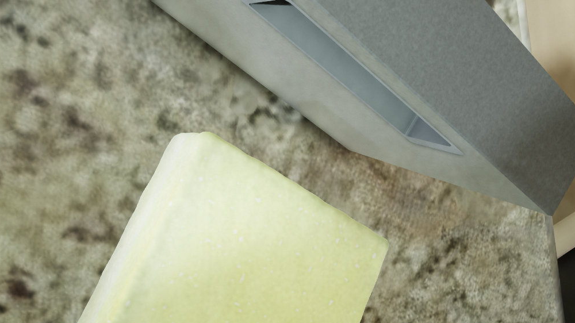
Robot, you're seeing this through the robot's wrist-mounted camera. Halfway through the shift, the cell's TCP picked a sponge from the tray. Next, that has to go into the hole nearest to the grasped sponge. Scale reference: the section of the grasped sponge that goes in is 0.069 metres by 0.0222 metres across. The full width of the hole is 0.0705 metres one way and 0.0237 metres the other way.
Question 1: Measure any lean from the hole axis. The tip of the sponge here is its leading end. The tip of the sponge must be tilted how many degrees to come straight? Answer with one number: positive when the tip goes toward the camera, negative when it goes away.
+8°
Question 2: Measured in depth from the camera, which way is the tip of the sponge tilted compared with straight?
Away from the camera
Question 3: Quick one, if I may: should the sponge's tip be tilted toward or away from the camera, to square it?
Toward
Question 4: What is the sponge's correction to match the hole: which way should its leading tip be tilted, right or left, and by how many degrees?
Right, 8 degrees
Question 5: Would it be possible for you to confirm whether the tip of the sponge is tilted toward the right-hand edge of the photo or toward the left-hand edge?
It is tilted toward the left-hand edge.
